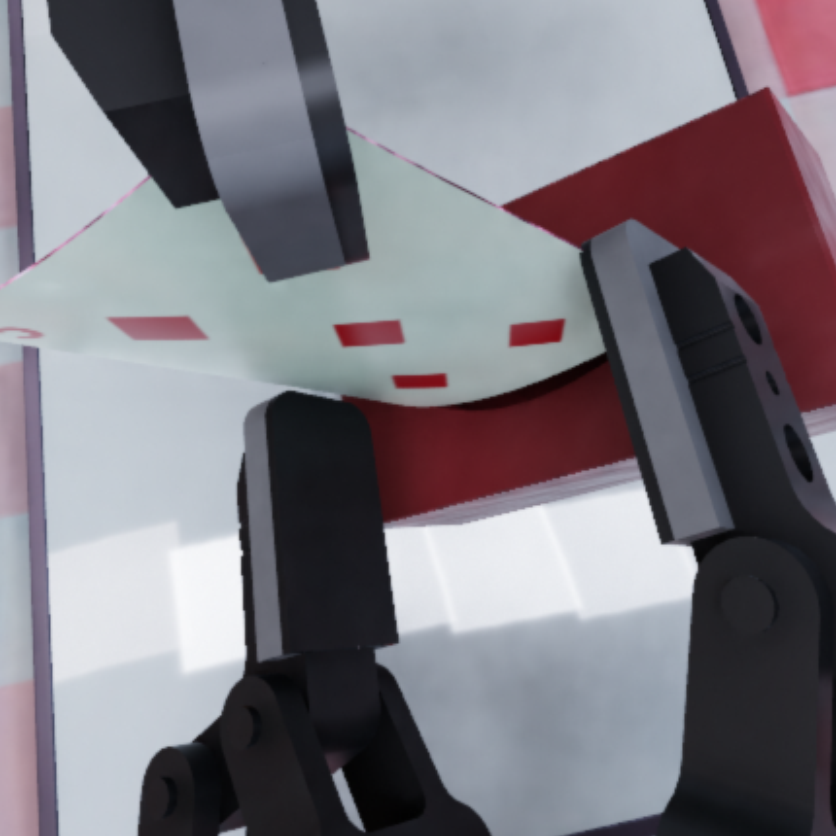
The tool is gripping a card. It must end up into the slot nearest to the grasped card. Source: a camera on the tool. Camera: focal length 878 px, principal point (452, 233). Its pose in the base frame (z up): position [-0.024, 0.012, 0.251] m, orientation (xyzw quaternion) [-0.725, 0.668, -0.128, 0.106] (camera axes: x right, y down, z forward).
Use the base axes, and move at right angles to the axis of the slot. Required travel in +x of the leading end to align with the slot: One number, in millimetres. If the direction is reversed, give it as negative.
1

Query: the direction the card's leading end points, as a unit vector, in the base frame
[0.05, -0.63, -0.78]

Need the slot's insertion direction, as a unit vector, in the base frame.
[0.08, -0.59, -0.81]

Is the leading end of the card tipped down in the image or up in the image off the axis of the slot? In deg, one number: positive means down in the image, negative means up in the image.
1

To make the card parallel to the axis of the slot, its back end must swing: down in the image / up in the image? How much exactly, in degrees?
Down, 1 deg

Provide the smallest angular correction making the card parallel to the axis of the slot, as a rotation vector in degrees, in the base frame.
[3, -1, 1]

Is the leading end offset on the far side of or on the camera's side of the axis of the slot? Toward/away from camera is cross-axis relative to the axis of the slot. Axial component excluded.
Camera's side

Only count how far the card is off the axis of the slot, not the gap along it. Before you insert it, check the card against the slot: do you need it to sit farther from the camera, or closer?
Farther

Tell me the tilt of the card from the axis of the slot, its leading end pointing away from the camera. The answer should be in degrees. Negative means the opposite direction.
-3

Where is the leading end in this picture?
(541, 370)

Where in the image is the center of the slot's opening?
(545, 368)

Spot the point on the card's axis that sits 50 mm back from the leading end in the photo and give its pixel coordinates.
(333, 313)

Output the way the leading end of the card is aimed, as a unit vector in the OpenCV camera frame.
[0.59, 0.26, 0.76]

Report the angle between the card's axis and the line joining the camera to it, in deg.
32 deg

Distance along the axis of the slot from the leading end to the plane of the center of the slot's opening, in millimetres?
7 mm

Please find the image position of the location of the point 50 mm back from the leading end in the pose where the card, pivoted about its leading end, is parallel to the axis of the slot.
(346, 326)

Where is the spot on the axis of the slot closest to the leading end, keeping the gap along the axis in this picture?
(526, 364)

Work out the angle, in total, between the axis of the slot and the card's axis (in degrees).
3 deg
